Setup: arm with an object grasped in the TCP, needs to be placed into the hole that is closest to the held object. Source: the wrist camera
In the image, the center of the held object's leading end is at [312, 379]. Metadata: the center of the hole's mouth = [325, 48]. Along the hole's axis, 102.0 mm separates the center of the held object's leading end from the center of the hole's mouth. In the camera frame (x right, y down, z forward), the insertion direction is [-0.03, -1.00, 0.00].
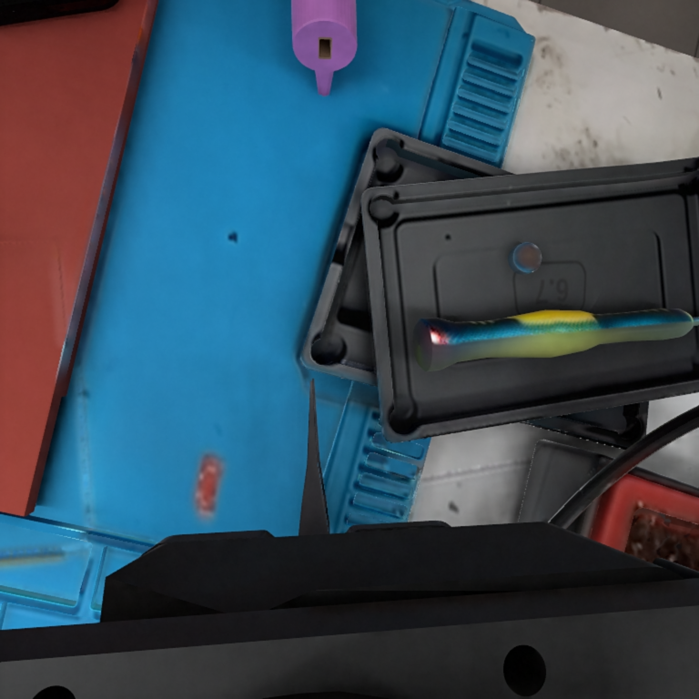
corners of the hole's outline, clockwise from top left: [319, 39], [330, 39], [330, 57], [319, 57]
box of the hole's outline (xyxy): [319, 39, 330, 57]
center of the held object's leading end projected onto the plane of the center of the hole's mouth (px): [302, 51]
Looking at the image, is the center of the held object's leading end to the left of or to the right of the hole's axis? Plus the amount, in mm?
6.9 mm left
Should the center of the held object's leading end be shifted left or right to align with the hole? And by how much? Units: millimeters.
6.9 mm right
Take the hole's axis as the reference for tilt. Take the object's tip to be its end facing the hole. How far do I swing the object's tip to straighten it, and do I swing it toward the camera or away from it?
4°, away from the camera
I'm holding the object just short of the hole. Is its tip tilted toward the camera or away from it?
Toward the camera.
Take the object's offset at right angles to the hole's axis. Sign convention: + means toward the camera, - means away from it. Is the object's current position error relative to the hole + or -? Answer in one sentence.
The error is -.
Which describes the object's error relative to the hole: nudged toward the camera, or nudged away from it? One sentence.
It's nudged away from the camera.
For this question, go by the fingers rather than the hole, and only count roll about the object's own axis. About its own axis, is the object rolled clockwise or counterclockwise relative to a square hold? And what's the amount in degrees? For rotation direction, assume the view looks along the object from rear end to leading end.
6° counterclockwise
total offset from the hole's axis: 7.1 mm
